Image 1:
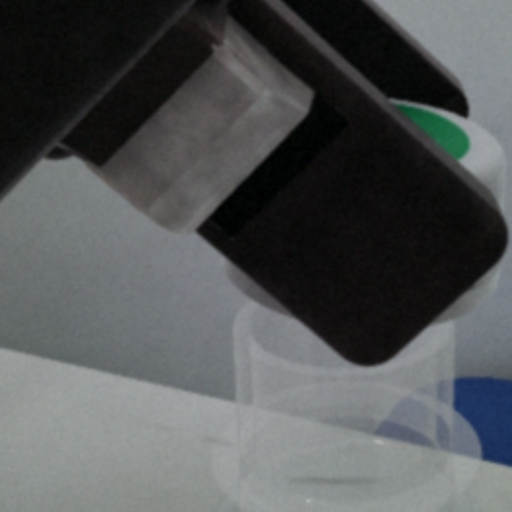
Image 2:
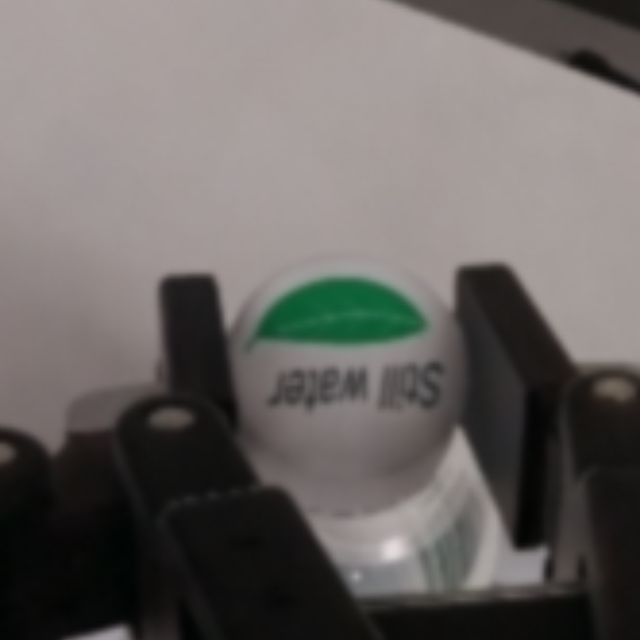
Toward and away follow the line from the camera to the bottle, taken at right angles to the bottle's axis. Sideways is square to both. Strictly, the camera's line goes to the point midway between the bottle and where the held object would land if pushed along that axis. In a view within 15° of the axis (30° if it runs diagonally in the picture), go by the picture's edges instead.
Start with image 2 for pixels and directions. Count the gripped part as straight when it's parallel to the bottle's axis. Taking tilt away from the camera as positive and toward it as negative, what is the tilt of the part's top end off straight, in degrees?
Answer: +5°

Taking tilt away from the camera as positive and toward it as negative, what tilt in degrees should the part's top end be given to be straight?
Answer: -5°

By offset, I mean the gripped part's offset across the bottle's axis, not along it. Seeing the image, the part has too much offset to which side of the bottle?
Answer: The left

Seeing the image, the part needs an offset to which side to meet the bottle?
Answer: The right

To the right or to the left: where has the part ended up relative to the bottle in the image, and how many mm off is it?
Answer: To the left, 6.5 mm
